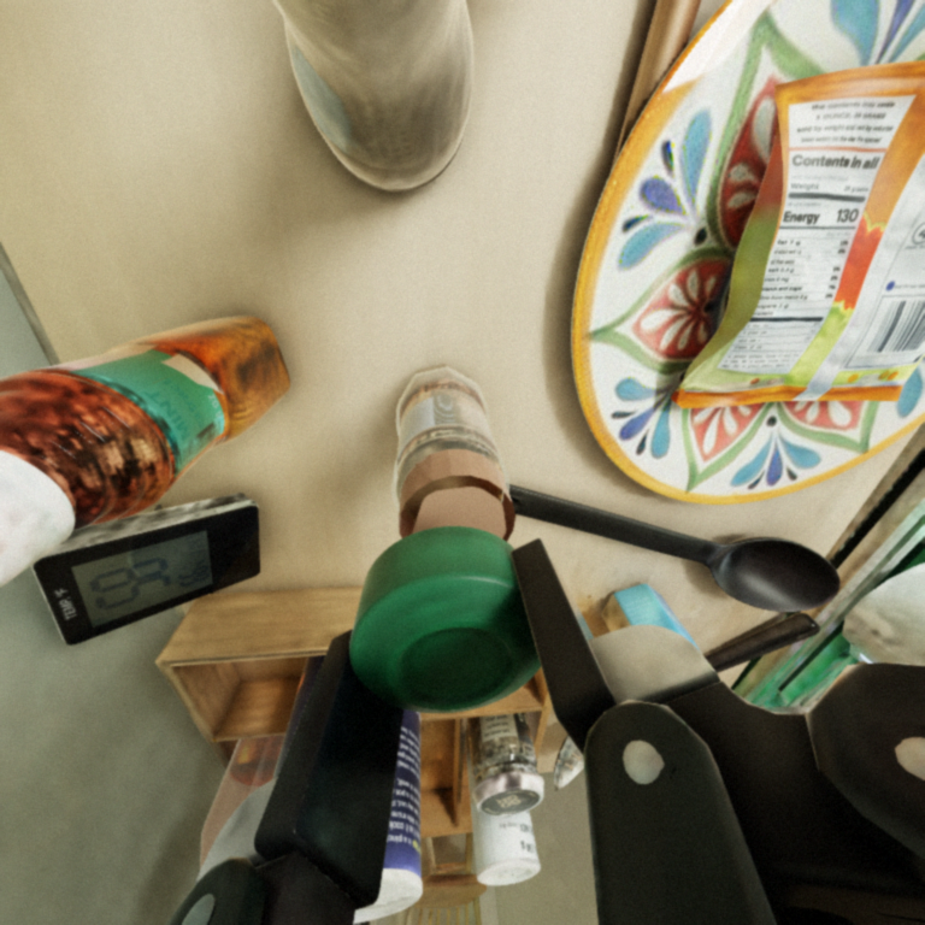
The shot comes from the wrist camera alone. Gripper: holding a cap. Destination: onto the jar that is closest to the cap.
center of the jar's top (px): [459, 527]
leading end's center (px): [448, 593]
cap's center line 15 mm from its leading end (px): [453, 649]
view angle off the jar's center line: 40 degrees
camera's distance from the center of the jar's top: 11.1 cm
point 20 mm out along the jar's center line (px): [466, 579]
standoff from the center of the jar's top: 2.4 cm
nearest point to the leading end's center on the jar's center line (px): [468, 591]
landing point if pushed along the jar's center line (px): [442, 529]
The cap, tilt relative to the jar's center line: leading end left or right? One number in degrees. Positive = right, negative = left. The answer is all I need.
-1
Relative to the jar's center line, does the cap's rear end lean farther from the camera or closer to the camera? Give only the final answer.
closer
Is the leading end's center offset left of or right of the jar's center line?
left
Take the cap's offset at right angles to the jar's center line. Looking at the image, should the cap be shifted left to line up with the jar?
No
